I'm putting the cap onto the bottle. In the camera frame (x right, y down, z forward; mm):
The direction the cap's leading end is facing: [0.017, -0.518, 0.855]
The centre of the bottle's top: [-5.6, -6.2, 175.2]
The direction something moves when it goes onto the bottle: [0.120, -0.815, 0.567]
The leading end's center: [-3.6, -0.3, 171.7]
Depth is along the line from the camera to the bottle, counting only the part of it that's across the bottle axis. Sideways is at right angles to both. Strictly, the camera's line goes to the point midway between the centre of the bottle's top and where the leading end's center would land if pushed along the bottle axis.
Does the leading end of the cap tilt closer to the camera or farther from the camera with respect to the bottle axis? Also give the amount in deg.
24.5 deg farther

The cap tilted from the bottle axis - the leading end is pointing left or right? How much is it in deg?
2.5 deg left

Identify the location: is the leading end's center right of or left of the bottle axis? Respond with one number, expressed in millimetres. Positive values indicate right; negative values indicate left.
2.8
